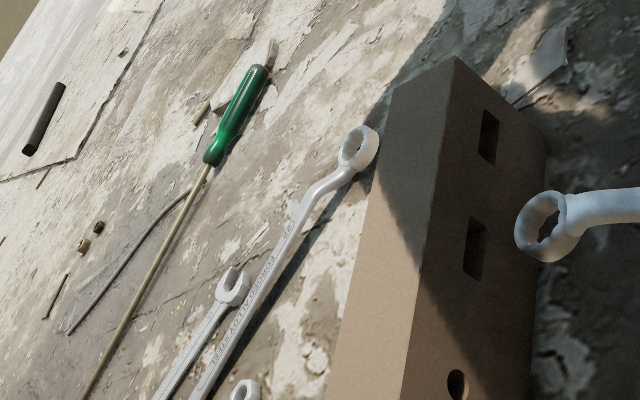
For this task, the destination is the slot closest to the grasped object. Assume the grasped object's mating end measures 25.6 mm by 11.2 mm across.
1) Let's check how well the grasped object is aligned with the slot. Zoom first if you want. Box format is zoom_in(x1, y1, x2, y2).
zoom_in(340, 70, 640, 370)
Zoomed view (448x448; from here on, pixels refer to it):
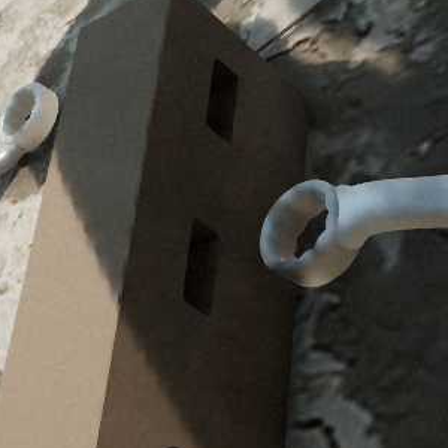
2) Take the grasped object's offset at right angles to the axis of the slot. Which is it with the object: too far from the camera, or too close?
Too far from the camera, 2.3 mm.
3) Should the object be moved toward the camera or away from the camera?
toward the camera
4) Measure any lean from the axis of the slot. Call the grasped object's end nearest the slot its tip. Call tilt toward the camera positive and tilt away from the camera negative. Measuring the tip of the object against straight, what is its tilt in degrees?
-3°
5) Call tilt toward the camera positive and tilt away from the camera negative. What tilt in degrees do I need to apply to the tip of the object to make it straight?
+3°
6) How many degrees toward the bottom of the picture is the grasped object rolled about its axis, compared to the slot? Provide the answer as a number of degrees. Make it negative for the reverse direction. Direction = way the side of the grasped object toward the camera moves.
2
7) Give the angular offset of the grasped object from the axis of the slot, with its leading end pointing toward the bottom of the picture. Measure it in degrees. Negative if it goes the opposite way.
7
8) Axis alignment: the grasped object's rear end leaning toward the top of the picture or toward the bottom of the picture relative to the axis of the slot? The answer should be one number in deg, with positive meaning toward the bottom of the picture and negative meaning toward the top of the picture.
-7
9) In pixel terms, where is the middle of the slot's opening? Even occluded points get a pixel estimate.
(201, 266)
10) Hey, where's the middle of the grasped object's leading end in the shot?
(271, 251)
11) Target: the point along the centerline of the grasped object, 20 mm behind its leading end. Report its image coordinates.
(334, 223)
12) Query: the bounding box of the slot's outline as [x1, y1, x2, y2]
[182, 215, 220, 319]
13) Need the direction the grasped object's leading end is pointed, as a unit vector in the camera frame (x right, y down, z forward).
[-0.56, 0.38, 0.73]
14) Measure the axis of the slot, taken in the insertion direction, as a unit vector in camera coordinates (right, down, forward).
[-0.64, 0.28, 0.72]
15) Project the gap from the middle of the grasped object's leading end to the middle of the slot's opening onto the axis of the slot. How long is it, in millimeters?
20.9 mm
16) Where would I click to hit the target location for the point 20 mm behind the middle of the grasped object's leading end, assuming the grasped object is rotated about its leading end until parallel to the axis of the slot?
(340, 231)
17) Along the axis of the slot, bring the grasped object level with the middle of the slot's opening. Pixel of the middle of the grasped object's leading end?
(207, 269)
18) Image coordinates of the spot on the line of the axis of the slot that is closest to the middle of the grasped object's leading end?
(265, 248)
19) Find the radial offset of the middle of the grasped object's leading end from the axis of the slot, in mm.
2.6
